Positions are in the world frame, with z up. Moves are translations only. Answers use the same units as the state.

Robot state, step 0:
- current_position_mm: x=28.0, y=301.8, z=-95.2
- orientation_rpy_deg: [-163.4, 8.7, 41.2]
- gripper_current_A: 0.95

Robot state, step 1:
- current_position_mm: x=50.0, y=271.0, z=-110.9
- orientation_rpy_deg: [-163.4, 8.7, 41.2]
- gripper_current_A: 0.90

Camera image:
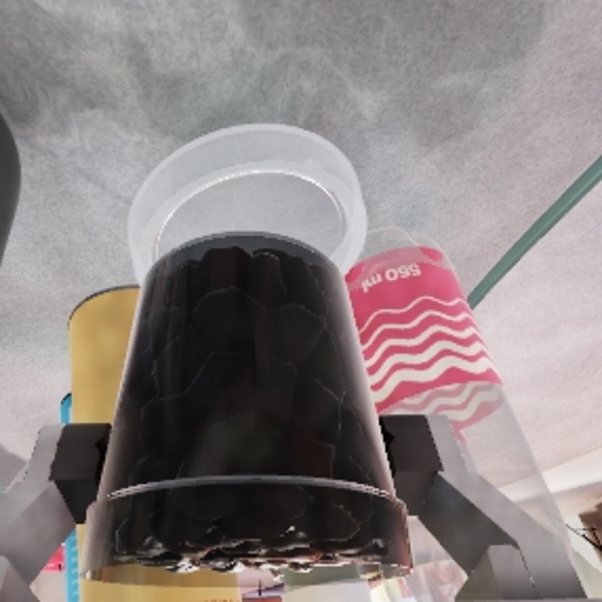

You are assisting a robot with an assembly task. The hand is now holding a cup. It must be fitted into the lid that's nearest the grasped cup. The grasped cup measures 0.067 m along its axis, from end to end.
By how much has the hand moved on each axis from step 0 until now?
x=22.0, y=-30.8, z=-15.7
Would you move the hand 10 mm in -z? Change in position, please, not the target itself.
x=0.0, y=0.0, z=-10.0
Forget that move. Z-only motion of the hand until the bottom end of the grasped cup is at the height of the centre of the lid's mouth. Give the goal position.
x=50.0, y=271.0, z=-135.0
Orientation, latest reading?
[-163.4, 8.7, 41.2]
